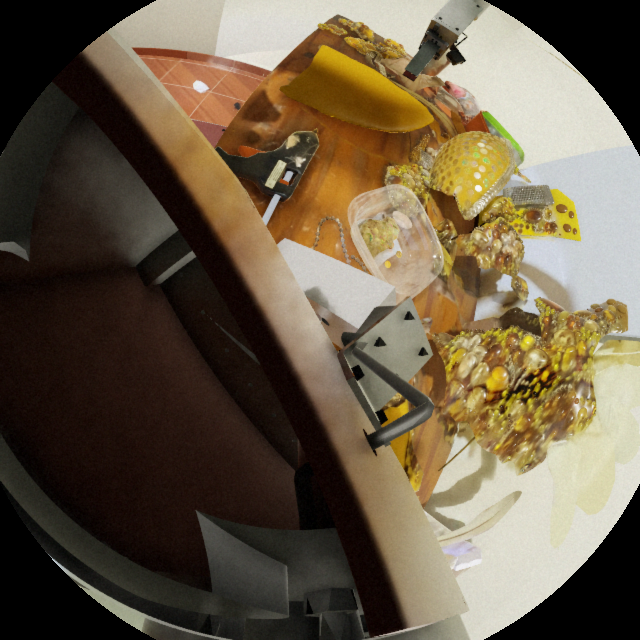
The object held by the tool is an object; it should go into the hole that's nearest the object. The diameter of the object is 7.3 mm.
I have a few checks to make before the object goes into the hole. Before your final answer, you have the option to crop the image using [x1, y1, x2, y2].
[270, 290, 370, 390]
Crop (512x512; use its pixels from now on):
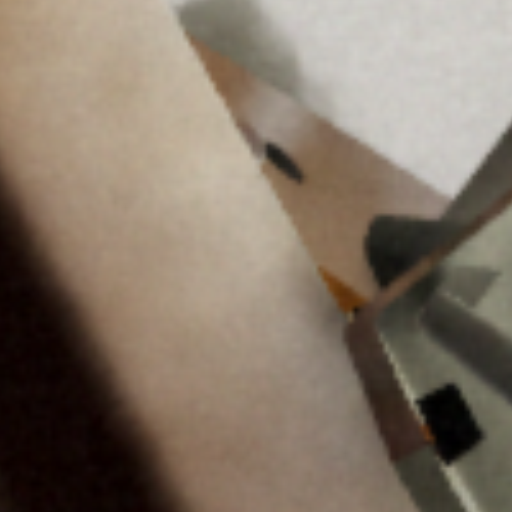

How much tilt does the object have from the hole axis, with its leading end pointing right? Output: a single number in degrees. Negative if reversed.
+8

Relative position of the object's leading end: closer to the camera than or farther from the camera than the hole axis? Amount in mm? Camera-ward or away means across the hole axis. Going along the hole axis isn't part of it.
Can't tell exactly from this view: probably between 5.0 mm closer and 7.0 mm farther. I'd look again from closer, or from another side.

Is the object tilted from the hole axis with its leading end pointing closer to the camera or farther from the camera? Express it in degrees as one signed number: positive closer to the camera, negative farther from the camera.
-13

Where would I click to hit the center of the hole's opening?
(281, 160)

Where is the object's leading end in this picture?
(249, 139)

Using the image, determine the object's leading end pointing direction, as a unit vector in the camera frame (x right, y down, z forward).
[0.71, -0.53, 0.46]

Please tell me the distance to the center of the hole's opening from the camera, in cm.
18.7 cm

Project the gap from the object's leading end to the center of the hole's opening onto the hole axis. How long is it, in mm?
1.3 mm

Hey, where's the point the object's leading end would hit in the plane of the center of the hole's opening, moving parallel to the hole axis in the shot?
(255, 133)

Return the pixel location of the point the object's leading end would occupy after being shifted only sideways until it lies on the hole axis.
(275, 166)
